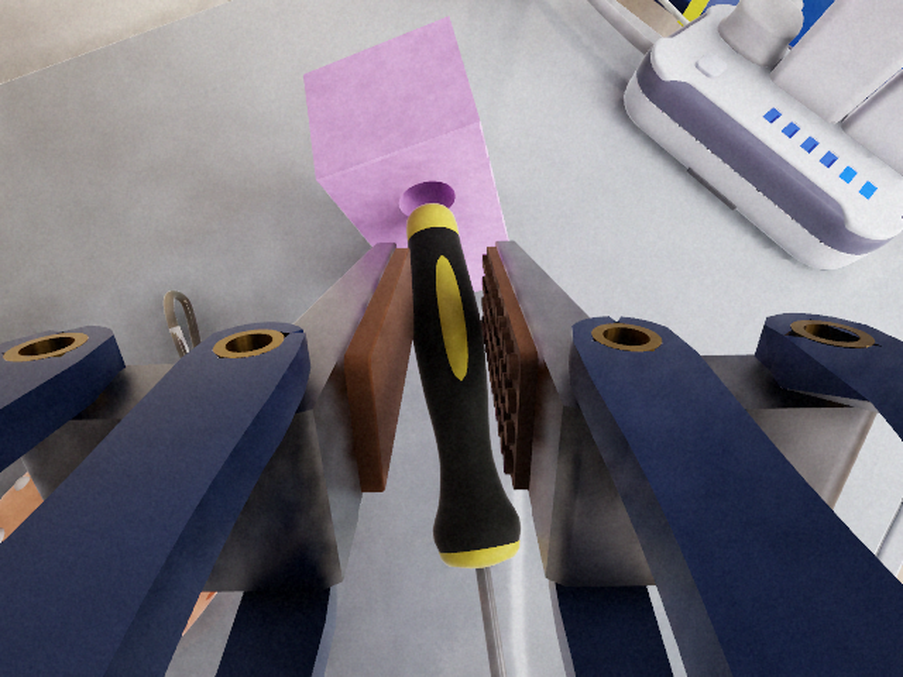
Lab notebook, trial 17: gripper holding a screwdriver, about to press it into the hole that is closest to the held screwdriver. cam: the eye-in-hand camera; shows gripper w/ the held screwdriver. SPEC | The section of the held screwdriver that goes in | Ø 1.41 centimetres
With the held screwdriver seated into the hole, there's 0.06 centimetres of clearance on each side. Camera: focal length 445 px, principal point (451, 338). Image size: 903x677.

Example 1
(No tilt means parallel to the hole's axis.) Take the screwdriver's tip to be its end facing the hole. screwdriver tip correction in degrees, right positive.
-3

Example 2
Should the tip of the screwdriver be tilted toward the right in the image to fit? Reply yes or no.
no

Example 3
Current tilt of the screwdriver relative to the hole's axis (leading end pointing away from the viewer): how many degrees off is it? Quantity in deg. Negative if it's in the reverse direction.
1

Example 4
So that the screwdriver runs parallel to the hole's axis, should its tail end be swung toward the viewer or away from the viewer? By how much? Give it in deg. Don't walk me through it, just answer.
Away, 1 degree
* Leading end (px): (429, 212)
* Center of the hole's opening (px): (427, 200)
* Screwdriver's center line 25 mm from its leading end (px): (441, 296)
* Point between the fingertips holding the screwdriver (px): (446, 293)
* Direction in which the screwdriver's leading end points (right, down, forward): [-0.14, -0.93, 0.35]
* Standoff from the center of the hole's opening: 4 mm
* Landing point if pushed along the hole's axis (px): (426, 200)
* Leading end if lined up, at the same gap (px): (430, 212)
